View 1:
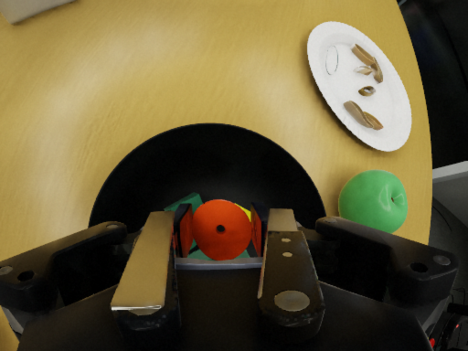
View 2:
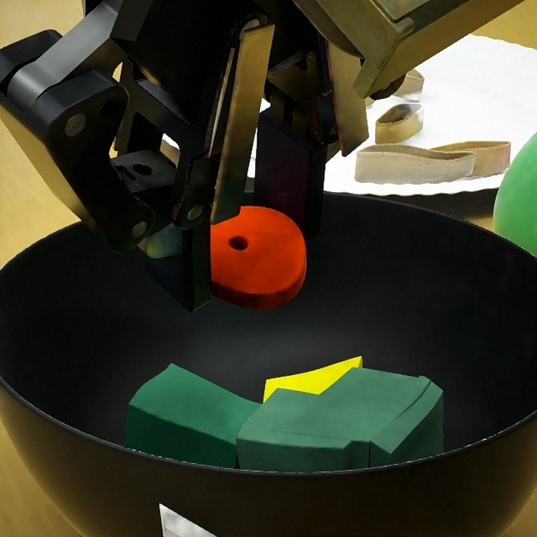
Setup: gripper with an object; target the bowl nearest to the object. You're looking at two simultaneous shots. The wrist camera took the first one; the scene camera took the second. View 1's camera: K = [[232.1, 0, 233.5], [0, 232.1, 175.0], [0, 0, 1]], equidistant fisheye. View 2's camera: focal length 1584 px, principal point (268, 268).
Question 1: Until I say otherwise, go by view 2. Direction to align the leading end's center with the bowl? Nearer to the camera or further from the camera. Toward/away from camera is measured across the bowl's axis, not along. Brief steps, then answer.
View 2: leading end at (246, 267), bowl at (279, 309)
View 1: leading end at (222, 229), bowl at (220, 251)
Let g be the gap along the axis, d the offset away from view 2's camera, and s the offset to the right in view 2
s ≈ -9.3 mm
In view 2 it looks 11.7 mm out along the axis: 0.89 g + 0.46 d + 0.01 s = 11.7
In view 1 it looks -11.7 mm across the axis (down is positive): -1.0 d + 0.08 s = -11.7
Solving: g = 7.6 mm, d = 11.0 mm
Final answer: nearer

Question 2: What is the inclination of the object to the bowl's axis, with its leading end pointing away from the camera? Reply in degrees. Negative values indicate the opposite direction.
20

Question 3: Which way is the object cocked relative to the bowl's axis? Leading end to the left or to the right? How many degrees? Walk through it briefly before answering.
Leading end at (246, 267)
10 mm back along its center line: (246, 242)
If it were straight, that would be at (247, 235)
The difference has a component of 0.7 px to the left
At about 3.56 px/mm, that's 0.7 / 3.56 = 0.2 mm
Its rear end leans asin(0.2 / 10) = 1° that way, so its leading end points to the right
Final answer: 1° right
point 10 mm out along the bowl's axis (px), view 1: (223, 254)
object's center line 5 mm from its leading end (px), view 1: (221, 232)
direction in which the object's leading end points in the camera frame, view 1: [-0.03, -0.08, 1.00]
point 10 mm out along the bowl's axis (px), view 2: (279, 277)
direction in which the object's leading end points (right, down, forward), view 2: [0.01, 0.69, 0.72]
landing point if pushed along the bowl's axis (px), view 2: (246, 290)
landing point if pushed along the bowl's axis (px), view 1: (219, 229)

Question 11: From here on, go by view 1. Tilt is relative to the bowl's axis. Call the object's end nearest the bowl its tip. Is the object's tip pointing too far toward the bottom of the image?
No

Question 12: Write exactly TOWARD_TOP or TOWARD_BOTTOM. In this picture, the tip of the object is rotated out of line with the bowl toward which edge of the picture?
TOWARD_TOP
